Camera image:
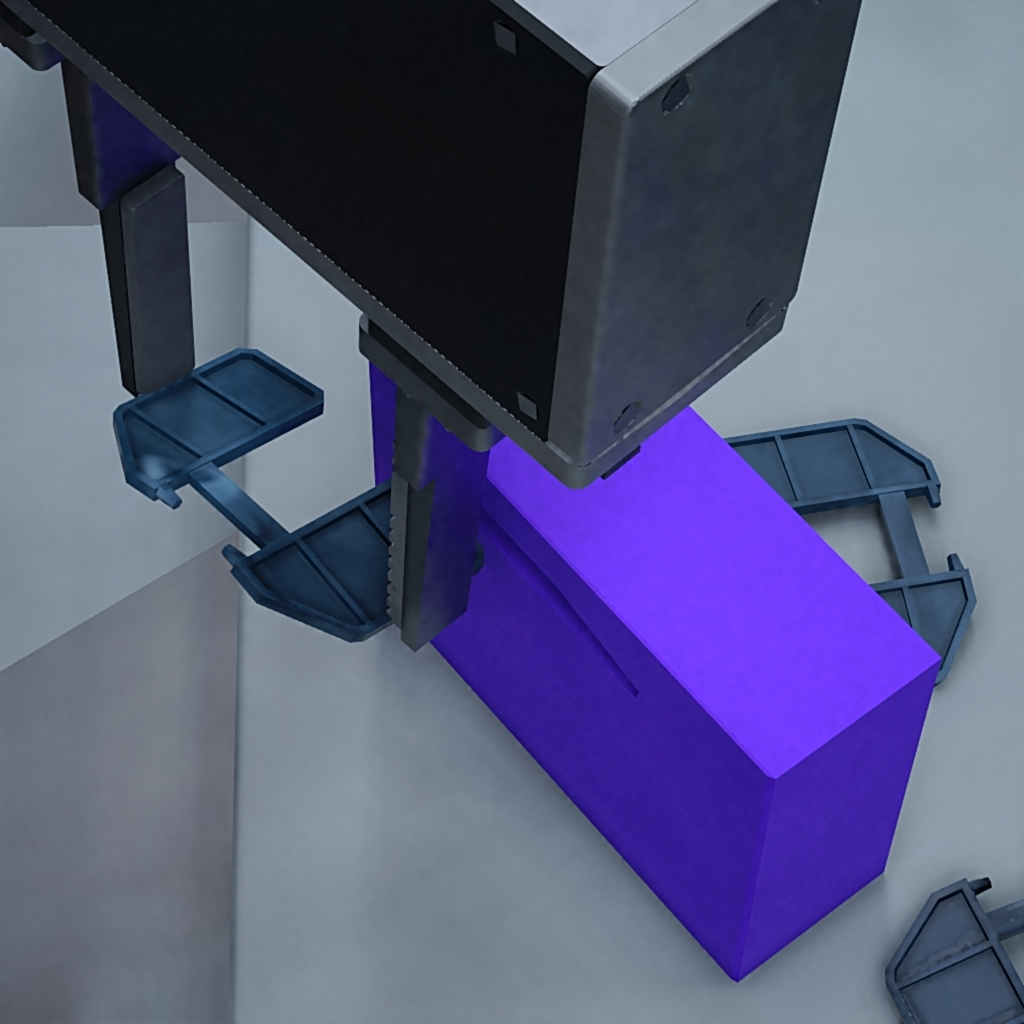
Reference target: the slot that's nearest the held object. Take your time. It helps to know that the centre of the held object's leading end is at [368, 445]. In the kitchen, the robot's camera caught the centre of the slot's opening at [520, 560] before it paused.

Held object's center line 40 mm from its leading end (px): [205, 532]
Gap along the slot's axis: 7.2 mm
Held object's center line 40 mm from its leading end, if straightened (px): [185, 561]
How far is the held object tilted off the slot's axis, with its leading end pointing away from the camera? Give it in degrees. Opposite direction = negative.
+20
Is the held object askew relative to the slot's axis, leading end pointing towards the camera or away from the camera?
Away
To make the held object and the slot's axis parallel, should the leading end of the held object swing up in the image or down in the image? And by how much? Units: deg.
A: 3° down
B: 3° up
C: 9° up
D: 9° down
B
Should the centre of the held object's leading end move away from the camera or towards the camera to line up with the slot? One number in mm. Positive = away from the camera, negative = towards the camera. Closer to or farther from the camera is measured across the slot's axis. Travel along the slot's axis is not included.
-13.6
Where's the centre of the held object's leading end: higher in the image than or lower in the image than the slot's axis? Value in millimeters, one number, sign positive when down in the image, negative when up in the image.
-31.9
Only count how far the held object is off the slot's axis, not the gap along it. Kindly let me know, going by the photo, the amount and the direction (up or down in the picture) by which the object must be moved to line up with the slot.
Down, 31.9 mm
